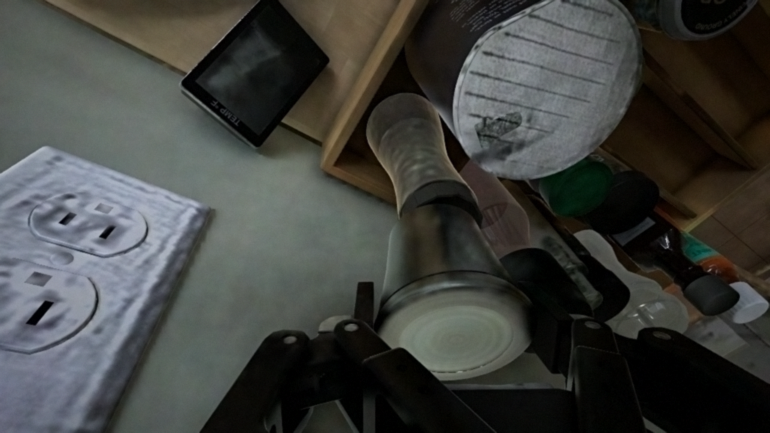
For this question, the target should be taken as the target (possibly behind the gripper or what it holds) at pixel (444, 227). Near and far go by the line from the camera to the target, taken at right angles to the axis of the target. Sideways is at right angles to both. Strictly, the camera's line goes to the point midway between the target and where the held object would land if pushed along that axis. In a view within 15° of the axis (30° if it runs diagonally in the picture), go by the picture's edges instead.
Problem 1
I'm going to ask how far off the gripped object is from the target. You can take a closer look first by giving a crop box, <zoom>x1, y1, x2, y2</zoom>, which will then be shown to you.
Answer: <zoom>320, 140, 530, 350</zoom>
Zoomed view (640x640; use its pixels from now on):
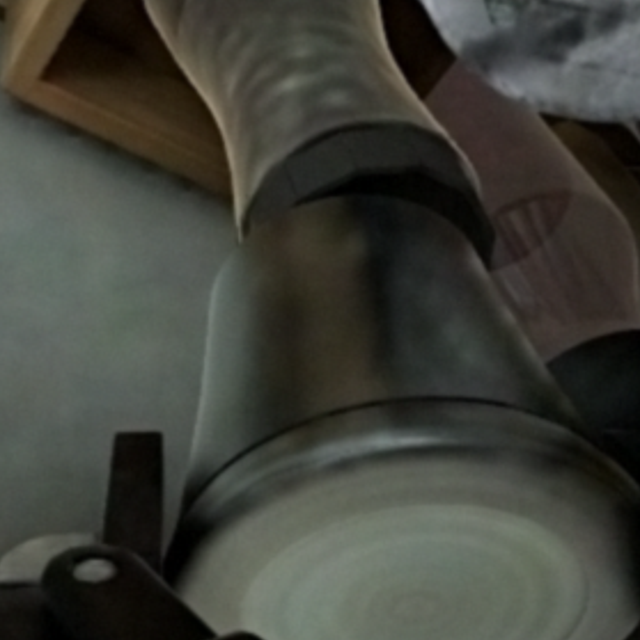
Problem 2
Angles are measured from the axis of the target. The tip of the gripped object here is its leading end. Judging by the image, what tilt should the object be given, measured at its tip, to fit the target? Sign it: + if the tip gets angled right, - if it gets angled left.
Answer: -5°
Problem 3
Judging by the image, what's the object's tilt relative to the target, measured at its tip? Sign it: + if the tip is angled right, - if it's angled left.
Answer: 5°
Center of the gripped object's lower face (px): (346, 305)
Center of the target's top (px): (377, 266)
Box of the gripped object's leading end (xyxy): [210, 193, 484, 401]
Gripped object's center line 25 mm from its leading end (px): (368, 409)
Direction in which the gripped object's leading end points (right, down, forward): [-0.03, -0.60, 0.80]
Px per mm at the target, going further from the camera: 4.2
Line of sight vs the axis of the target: 41°
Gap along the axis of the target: 8.4 mm
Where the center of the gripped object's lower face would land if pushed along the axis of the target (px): (336, 275)
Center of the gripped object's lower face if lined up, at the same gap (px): (389, 295)
